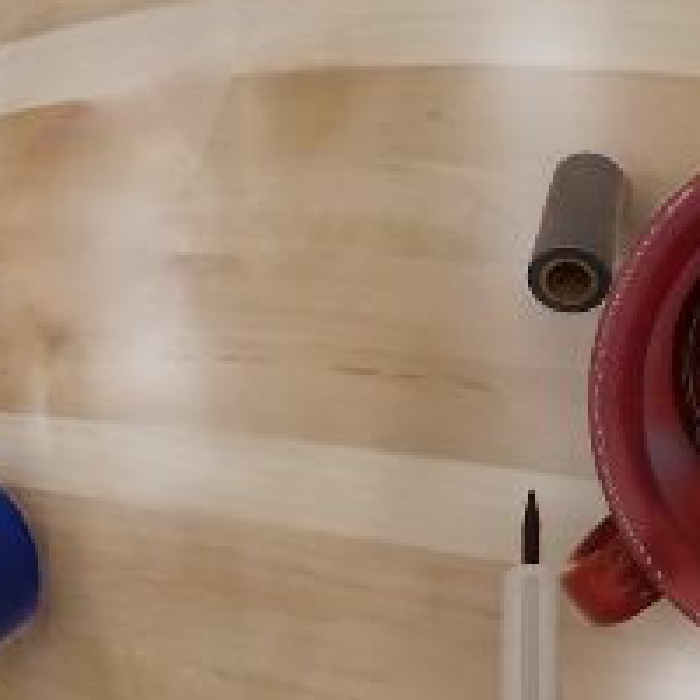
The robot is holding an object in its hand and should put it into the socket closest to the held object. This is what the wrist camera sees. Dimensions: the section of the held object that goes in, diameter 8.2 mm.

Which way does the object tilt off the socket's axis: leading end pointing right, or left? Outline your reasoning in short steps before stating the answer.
Leading end at (532, 490)
30 mm back along its center line: (530, 668)
If it were straight, that would be at (502, 665)
The difference has a component of 27.5 px right
At about 7.46 px/mm, that's 27.5 / 7.46 = 3.7 mm
Its rear end leans asin(3.7 / 30) = 7° that way, so its leading end points left
Answer: left
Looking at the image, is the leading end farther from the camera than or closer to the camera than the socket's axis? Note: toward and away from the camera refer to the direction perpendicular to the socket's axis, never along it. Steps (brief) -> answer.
Leading end at (532, 490), socket at (569, 281)
Gap along the axis ≈ 50.1 mm
Pushed straight in, it lands at (568, 289)
Its miss has a component of 8.1 px farther from the camera
Scale that way ≈ 4.07 px/mm
Offset = 8.1 / 4.07 = 2.0 mm
Answer: farther
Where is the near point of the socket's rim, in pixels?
(572, 263)
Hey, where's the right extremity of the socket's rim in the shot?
(592, 285)
